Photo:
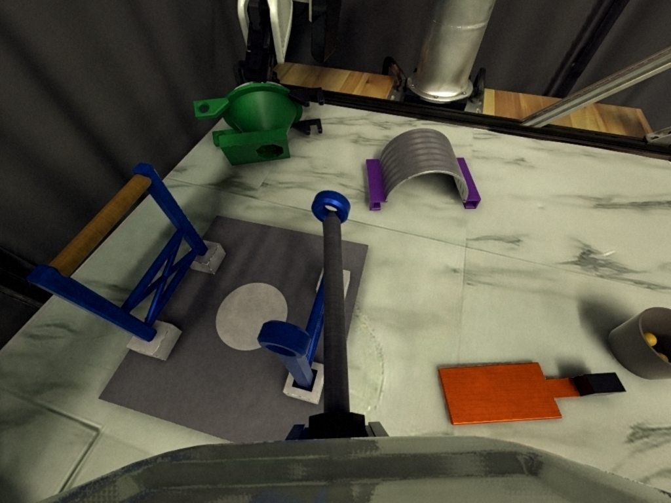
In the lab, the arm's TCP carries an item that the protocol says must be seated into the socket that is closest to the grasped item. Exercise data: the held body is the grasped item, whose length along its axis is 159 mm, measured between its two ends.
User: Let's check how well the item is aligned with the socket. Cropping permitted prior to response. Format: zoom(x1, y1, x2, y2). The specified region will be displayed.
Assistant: zoom(300, 170, 400, 270)
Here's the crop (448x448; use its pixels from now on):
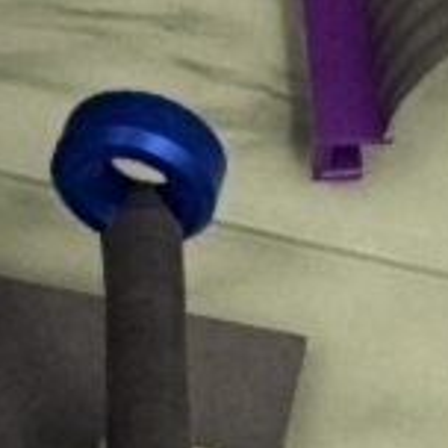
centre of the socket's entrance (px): x=129, y=197
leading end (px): x=142, y=190
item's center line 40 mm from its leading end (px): x=147, y=400
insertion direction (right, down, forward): [0.25, -0.80, 0.54]
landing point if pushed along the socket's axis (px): x=145, y=183
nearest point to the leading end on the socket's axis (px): x=126, y=205
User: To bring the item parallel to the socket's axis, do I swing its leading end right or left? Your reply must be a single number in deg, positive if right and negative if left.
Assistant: 14.8
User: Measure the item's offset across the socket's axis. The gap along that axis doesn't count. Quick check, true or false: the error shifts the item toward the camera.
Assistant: True
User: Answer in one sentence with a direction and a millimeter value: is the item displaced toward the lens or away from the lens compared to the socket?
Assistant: It is displaced 5 mm toward the lens.
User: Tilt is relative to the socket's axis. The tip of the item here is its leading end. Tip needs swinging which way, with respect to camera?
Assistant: Toward the camera.
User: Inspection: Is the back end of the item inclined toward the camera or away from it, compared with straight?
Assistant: The back end is inclined 5.5° toward the camera.
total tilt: 15.8 deg
